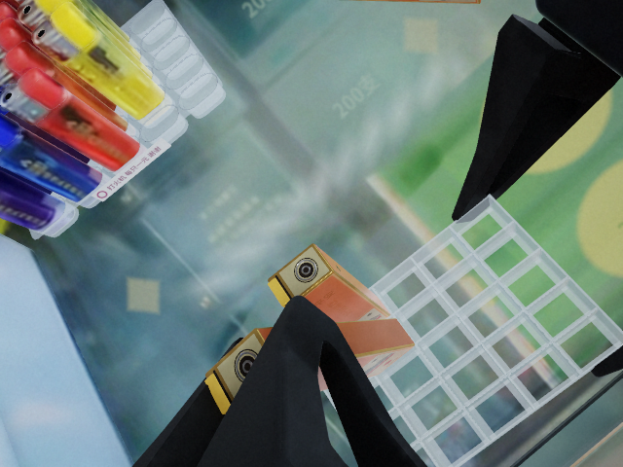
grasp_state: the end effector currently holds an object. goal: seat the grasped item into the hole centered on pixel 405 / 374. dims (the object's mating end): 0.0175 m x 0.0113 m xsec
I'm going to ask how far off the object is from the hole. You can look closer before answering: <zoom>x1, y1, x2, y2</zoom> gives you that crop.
<zoom>310, 290, 460, 440</zoom>
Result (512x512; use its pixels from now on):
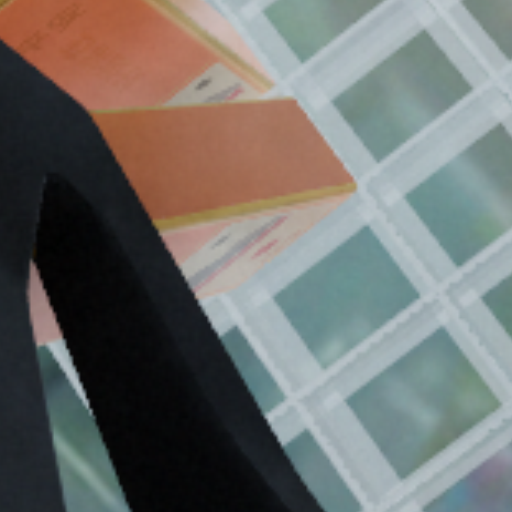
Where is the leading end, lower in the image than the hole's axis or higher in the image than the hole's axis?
Higher
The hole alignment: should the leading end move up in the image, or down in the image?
Down
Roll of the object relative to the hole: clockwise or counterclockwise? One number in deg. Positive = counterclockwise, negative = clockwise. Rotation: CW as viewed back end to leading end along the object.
-1
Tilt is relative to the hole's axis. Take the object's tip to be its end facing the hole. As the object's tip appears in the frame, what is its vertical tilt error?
Tip tilted up
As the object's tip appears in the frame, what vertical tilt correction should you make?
Tip tilted down
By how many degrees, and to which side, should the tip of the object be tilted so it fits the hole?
10° to the left
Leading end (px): (263,192)
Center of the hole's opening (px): (325,290)
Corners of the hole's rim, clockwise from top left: (224,291), (356,190), (430,289), (294,393)
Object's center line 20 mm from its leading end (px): (178,208)
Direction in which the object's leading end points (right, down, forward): [0.50, 0.11, 0.86]
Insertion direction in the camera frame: [0.34, 0.30, 0.89]
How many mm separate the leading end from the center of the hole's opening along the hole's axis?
Hard to tell from nearly end-on: probably 17 to 39 mm. A side view would settle it.
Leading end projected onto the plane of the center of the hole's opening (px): (311,219)
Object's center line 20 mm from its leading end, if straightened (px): (214,166)
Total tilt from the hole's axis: 15°
